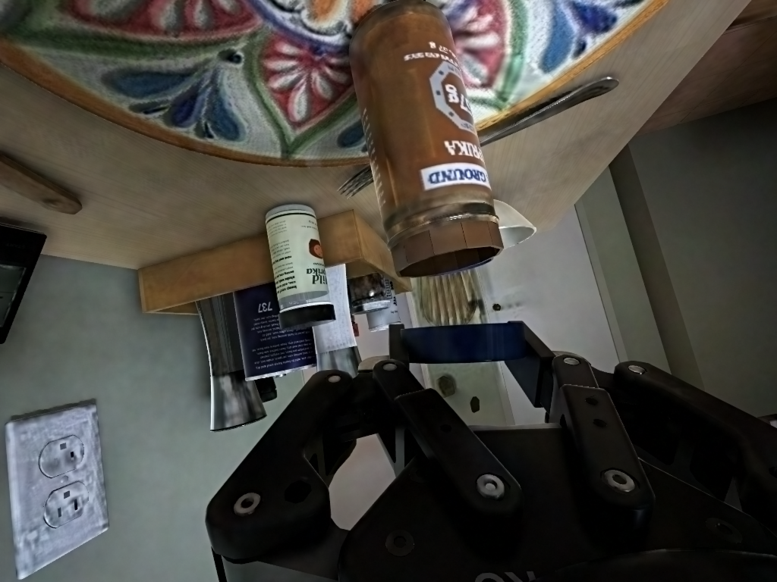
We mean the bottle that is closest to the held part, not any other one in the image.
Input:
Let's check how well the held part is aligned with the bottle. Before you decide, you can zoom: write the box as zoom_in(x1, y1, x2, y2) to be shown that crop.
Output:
zoom_in(360, 180, 600, 420)
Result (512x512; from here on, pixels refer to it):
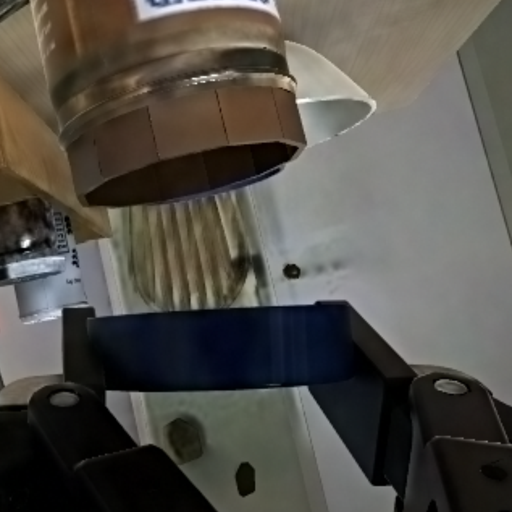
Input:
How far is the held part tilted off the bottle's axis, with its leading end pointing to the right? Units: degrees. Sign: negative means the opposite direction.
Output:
+8.6
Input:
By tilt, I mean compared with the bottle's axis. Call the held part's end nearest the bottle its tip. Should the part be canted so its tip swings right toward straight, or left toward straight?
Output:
Left
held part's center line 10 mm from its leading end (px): (218, 363)
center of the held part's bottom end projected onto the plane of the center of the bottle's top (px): (185, 186)
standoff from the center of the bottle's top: 25.9 mm
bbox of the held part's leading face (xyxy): [87, 304, 350, 319]
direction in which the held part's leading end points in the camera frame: [-0.05, -0.99, 0.13]
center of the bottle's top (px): (189, 179)
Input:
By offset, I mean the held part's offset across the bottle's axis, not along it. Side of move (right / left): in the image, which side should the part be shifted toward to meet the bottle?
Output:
Right
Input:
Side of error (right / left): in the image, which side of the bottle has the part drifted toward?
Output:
Left
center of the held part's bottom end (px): (214, 312)
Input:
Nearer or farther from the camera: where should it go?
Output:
nearer
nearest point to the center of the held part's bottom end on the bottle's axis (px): (219, 311)
